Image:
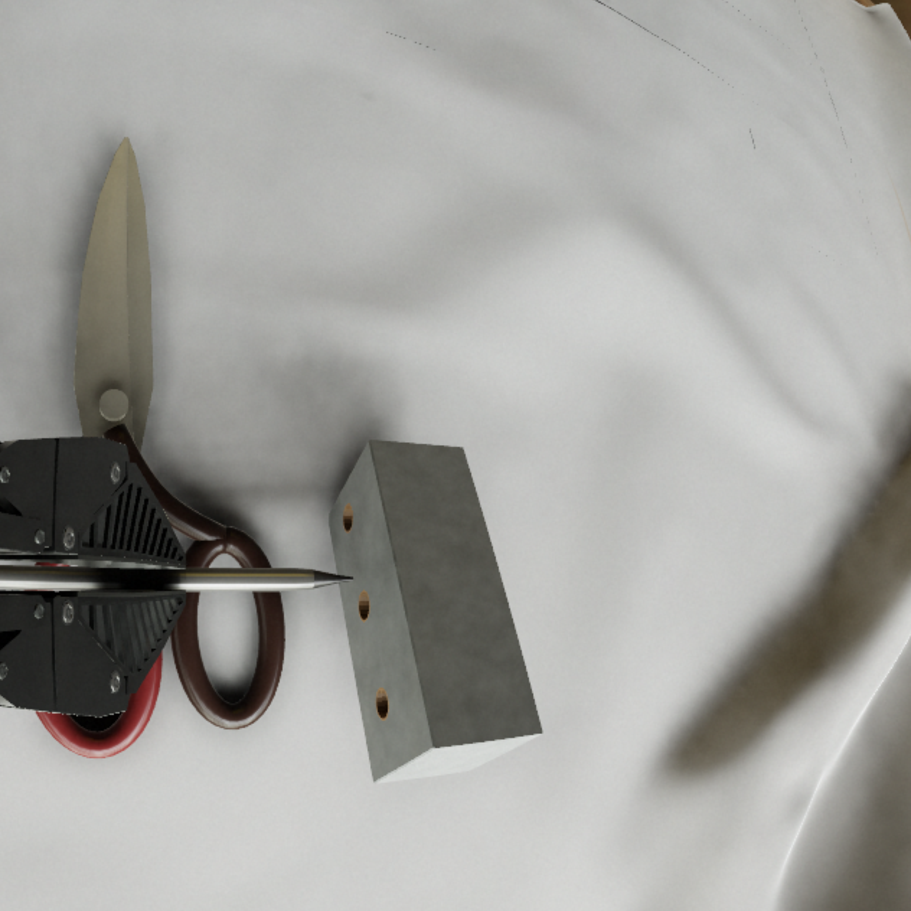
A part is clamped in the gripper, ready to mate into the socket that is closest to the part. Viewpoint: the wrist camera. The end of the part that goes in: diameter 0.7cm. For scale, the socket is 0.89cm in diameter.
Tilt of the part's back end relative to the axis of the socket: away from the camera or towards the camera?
Away

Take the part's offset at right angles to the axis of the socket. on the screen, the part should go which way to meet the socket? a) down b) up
a

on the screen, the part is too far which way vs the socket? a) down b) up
b

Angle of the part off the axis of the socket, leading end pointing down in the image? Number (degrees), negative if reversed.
-1

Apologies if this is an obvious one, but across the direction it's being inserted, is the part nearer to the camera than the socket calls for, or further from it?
further
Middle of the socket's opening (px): [363, 606]
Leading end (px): [353, 578]
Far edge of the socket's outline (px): [358, 605]
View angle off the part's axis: 73°
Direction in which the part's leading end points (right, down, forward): [0.95, 0.02, 0.31]
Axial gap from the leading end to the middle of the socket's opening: 1.8 mm
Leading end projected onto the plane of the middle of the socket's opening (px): [358, 578]
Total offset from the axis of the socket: 9.8 mm
